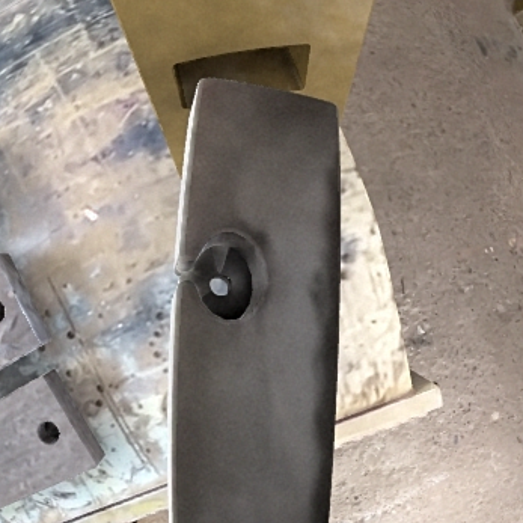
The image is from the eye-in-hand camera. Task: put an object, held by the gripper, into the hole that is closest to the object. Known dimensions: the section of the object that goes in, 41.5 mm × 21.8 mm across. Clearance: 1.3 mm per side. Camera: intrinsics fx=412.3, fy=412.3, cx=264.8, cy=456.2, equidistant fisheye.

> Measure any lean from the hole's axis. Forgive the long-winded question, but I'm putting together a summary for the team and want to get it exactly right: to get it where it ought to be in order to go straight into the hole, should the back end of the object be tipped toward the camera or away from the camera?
Toward
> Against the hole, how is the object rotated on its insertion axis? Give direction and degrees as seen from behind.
Clockwise 16°
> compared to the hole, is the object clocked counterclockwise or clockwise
clockwise
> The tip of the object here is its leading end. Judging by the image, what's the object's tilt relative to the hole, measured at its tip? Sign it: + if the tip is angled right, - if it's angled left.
14°
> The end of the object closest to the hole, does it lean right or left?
It leans right.
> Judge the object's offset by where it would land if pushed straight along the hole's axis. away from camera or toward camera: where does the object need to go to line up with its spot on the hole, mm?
away from camera, 3.9 mm
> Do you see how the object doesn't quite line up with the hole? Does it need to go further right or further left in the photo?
It needs to go further left.
